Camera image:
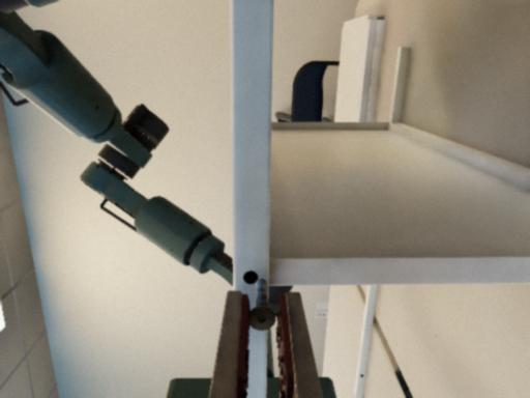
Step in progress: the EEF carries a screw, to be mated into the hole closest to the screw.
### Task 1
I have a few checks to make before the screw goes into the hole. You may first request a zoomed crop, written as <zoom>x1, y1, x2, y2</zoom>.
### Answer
<zoom>190, 230, 300, 340</zoom>
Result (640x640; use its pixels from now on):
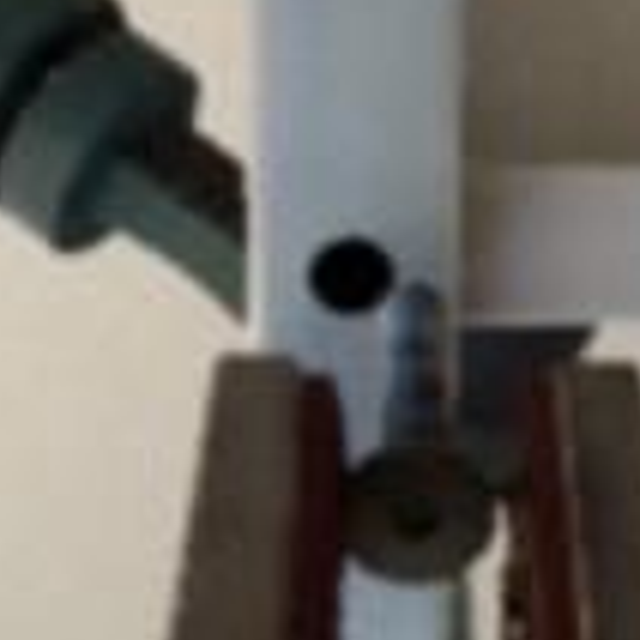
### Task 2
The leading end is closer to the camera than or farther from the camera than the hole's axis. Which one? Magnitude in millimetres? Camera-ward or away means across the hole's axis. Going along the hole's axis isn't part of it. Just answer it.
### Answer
farther, 1.6 mm
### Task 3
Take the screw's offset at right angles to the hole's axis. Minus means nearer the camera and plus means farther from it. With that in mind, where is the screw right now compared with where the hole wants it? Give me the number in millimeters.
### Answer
+1.6 mm
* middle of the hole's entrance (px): (351, 275)
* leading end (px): (413, 307)
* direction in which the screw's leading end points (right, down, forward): [-0.02, -0.32, 0.95]
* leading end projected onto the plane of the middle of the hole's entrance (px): (412, 294)
